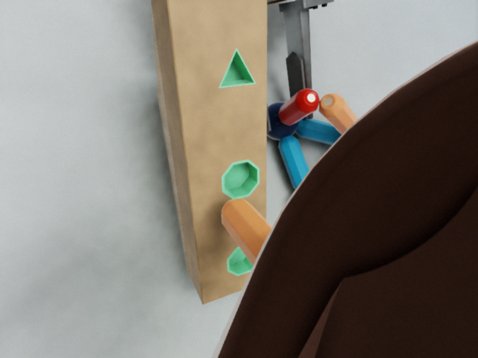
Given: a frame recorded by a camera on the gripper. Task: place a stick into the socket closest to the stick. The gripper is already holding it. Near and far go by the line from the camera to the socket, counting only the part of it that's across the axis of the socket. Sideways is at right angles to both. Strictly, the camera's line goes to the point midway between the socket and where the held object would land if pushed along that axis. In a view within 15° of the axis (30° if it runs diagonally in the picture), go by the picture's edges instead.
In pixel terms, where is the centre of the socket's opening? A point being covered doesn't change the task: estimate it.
x=241, y=180

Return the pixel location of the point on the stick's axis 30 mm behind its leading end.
x=257, y=238

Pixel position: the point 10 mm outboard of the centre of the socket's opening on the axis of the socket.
x=248, y=187

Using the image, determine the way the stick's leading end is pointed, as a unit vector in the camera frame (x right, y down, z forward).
[-0.42, -0.40, 0.82]

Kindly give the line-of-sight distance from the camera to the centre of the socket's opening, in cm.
18.9 cm

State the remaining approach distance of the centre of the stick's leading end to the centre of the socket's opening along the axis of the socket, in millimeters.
15.2 mm

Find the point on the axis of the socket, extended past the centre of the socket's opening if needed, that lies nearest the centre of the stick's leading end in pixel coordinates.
x=252, y=191

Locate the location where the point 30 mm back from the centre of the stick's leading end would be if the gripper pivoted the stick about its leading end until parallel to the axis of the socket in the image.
x=257, y=238

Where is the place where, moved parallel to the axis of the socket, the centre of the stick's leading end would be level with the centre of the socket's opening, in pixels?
x=221, y=196
